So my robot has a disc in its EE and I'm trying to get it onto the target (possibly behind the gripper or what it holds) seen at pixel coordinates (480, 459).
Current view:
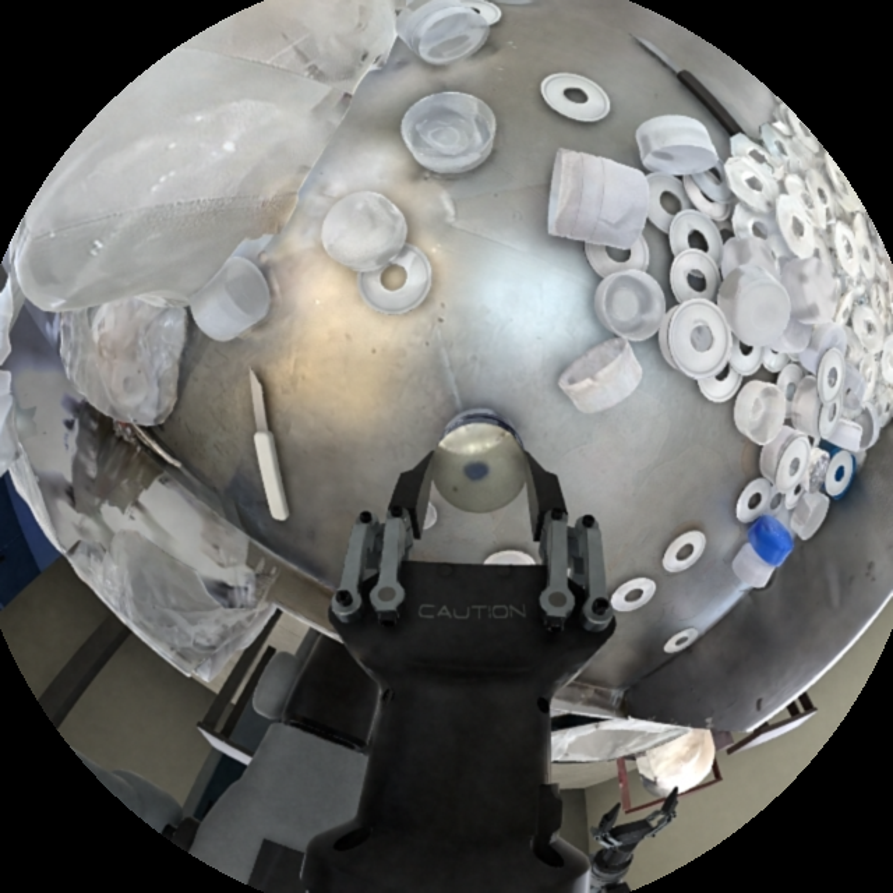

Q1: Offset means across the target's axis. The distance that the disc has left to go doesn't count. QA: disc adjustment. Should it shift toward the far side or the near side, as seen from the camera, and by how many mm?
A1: Far side, 6.0 mm
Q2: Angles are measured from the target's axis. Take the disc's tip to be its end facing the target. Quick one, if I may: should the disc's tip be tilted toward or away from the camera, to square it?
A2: Toward
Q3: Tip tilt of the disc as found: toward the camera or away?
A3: As found, the tip is tilted 4° away from the camera.
